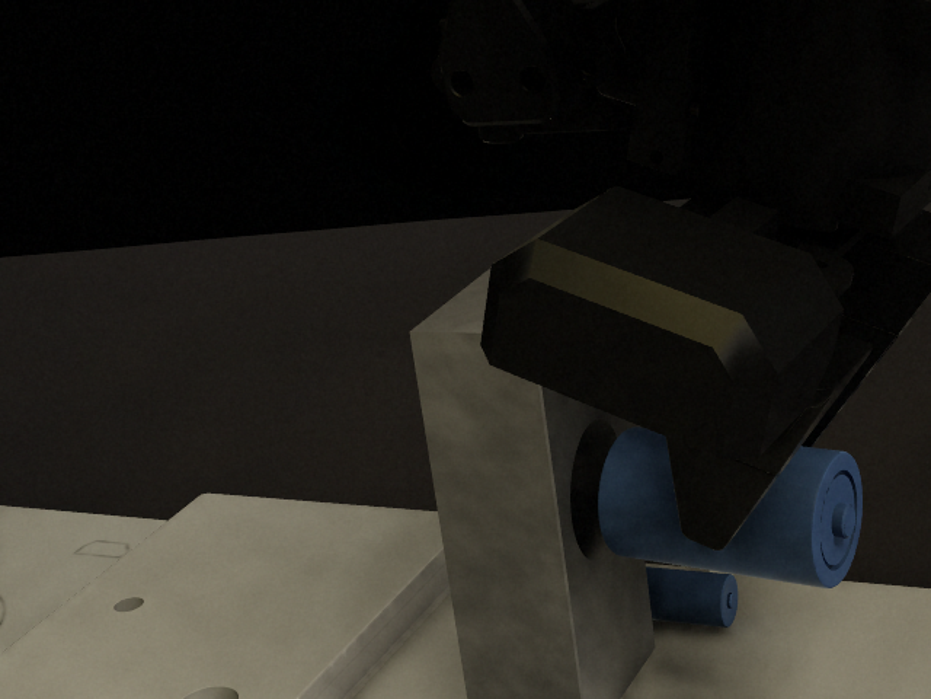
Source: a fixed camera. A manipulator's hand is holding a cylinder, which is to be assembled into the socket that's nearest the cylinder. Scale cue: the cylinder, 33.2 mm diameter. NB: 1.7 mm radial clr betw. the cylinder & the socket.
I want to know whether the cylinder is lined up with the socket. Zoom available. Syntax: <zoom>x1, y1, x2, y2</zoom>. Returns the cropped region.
<zoom>491, 210, 931, 650</zoom>
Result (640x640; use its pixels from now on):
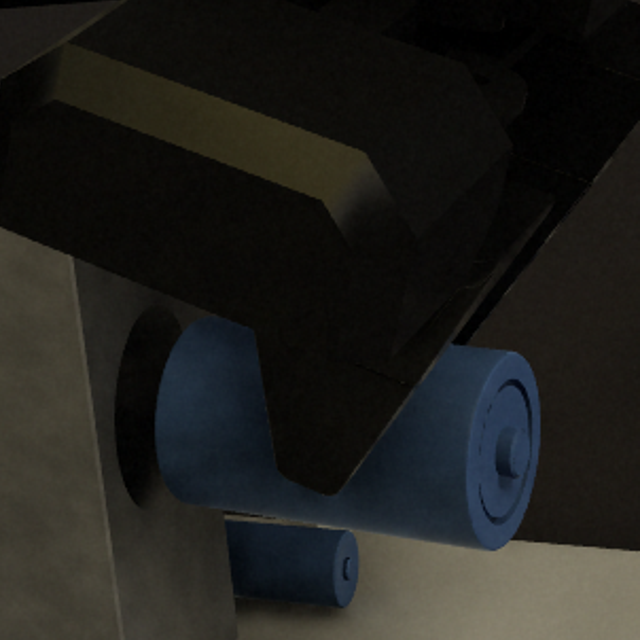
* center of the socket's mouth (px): (154, 407)
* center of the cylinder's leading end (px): (195, 409)
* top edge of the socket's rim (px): (159, 304)
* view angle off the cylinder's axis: 63°
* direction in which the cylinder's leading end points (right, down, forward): [-0.84, -0.08, 0.53]
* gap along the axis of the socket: 7.6 mm
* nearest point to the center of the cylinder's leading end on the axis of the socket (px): (194, 409)
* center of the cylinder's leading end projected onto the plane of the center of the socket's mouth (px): (155, 407)

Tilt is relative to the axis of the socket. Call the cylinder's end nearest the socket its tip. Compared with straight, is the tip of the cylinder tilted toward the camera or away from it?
The tip is tilted 6° away from the camera.

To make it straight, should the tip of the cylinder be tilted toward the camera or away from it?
The tip should be tilted 6° toward the camera.

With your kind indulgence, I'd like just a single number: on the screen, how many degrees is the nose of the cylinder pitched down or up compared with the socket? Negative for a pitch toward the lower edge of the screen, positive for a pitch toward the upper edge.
+4°
